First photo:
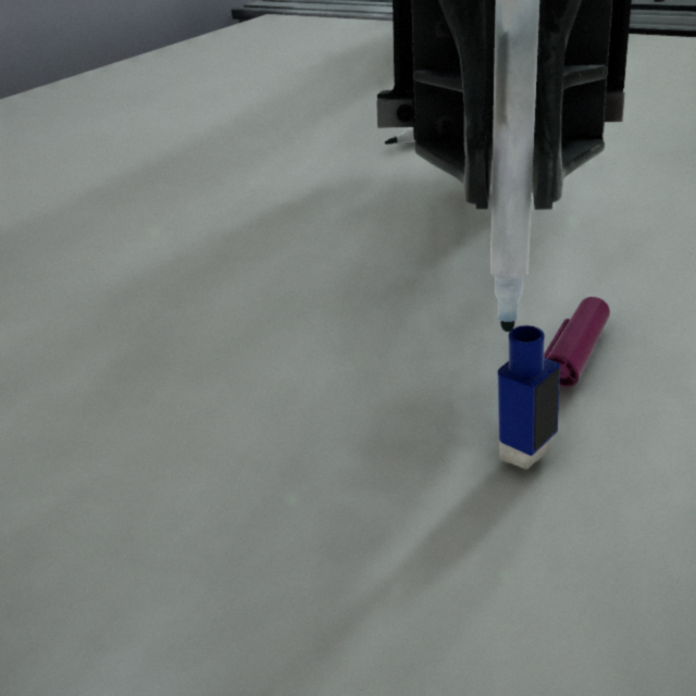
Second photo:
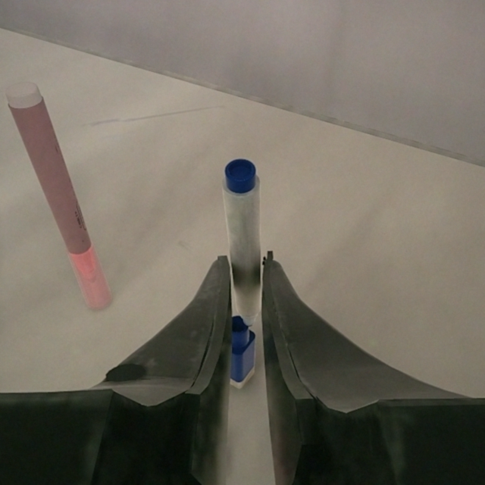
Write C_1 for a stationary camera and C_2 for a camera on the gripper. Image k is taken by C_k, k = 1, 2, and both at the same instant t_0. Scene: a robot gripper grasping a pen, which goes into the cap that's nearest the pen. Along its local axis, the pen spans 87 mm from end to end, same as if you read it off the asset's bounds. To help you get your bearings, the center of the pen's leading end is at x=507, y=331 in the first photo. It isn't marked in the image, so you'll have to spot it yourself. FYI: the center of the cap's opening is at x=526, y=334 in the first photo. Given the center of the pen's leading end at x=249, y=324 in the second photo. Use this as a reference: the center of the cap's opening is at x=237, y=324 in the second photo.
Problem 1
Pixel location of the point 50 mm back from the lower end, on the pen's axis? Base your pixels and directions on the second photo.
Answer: x=245, y=254
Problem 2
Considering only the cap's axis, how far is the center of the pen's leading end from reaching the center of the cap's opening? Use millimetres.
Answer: 0.7 mm
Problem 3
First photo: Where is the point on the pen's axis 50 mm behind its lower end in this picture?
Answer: x=513, y=132
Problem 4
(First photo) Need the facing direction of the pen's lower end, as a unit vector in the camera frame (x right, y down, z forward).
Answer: [0.05, 0.92, 0.39]
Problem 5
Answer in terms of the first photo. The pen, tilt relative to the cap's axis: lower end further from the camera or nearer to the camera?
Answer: nearer
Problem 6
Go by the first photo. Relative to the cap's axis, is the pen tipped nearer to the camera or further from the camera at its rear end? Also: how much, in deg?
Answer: further, 10.3°
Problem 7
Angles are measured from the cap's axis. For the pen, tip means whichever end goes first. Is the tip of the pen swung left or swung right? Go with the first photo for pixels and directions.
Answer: It's swung left.
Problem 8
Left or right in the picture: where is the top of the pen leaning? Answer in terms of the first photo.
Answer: Right
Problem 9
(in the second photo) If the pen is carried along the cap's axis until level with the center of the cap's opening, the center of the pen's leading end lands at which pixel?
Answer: x=249, y=325
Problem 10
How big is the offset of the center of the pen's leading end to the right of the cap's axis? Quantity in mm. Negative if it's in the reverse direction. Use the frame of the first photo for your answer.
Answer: -4.8
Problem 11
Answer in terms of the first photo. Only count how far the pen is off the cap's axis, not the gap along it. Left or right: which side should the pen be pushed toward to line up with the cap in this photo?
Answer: right
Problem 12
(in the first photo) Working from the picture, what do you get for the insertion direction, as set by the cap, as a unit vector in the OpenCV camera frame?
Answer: [0.11, 0.84, 0.54]
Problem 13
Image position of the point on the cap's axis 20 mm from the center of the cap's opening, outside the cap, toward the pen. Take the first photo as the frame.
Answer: x=527, y=264
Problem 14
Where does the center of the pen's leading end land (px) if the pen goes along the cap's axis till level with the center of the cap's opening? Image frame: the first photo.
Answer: x=507, y=333
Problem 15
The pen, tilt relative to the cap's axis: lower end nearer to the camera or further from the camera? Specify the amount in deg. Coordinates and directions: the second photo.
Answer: further, 10.2°
